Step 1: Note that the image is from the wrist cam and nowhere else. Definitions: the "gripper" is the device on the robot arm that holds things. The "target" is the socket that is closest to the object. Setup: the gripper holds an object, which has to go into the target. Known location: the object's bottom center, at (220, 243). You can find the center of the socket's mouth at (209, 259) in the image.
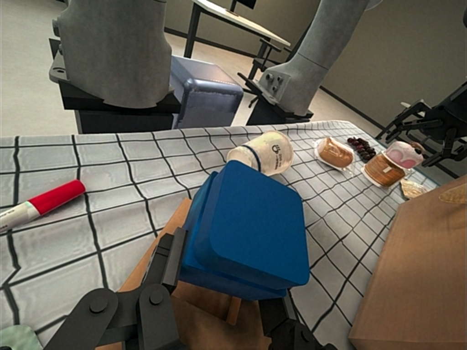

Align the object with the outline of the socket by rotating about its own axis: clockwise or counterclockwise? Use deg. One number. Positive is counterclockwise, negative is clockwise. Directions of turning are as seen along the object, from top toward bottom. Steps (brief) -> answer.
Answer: Across its bottom, its midline runs from (182, 228) to (254, 255)
Matched to the socket, that would run from (185, 221) to (253, 263)
So it's rolled about 12° counterclockwise
So: -12
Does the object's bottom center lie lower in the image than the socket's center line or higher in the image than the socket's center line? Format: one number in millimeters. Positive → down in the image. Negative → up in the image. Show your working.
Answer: Bottom at (220, 243), socket at (209, 259)
Gap along the axis ≈ 15.7 mm
Pushed straight in, it lands at (214, 251)
Its miss has a component of 8.4 px up in the image
Scale that way ≈ 1.24 px/mm
Offset = 8.4 / 1.24 = 6.8 mm
So: -6.8
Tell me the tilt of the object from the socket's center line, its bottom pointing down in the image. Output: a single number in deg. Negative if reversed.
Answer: -9
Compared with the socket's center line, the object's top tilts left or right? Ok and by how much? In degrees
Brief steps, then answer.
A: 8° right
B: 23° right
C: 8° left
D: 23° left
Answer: Bottom at (220, 243)
50 mm back along its center line: (258, 219)
If it were straight, that would be at (248, 205)
The difference has a component of 11.0 px right
At about 1.57 px/mm, that's 11.0 / 1.57 = 7.0 mm
Its top leans asin(7.0 / 50) = 8° that way, so its bottom points left
So: A
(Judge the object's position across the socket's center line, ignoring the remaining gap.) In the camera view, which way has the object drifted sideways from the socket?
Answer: To the right
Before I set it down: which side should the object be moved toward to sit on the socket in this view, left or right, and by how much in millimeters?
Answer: Left, 3.4 millimeters
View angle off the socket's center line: 27°
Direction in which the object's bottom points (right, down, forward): [-0.49, 0.52, 0.70]
